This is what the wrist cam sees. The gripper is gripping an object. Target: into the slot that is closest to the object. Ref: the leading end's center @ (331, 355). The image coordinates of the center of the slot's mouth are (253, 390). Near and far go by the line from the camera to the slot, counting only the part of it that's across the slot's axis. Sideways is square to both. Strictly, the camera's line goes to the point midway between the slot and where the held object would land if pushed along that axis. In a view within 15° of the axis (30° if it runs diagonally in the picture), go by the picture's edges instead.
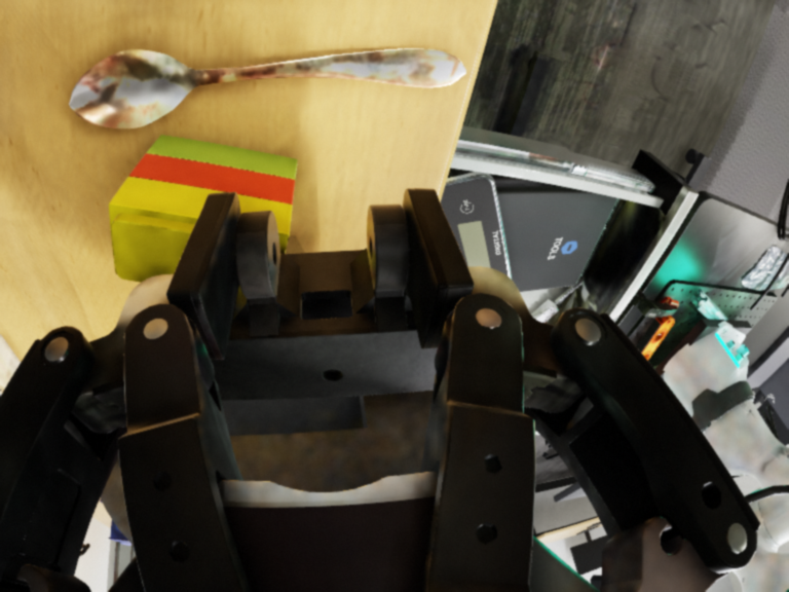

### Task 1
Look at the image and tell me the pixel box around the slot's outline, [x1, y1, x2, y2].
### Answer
[148, 343, 367, 436]
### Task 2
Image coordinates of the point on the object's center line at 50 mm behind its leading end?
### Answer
(321, 234)
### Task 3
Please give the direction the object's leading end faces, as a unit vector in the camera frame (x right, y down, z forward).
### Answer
[-0.06, 0.71, 0.70]
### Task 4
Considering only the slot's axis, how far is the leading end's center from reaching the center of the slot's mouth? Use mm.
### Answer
11.1 mm
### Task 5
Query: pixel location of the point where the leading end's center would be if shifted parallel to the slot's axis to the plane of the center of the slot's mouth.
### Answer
(334, 373)
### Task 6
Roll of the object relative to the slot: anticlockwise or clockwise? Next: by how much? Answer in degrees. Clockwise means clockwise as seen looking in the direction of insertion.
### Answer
0 degrees
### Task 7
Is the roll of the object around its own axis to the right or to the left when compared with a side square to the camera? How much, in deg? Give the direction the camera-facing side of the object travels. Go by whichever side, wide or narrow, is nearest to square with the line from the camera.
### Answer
Left, 2 degrees
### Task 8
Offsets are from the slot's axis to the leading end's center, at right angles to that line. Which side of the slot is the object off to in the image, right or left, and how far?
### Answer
Right, 29.6 mm
